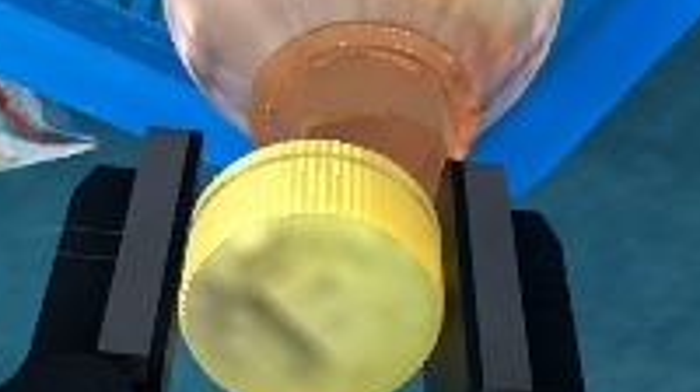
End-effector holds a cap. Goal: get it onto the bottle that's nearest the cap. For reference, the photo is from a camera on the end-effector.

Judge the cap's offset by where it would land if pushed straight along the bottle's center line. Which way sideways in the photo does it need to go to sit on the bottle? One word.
right

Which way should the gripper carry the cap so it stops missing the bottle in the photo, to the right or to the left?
It should carry it to the right.

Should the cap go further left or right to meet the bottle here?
right

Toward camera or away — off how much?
3 mm toward the camera.

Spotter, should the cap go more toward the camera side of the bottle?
No

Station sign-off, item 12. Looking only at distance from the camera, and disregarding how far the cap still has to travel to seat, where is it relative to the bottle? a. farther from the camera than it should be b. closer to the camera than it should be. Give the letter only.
b

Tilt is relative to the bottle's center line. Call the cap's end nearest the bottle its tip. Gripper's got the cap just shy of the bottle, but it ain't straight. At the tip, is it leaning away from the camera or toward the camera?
Away

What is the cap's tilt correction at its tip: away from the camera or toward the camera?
The tip needs 9° toward the camera.

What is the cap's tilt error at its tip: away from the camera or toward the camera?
The tip is off by 9° away from the camera.
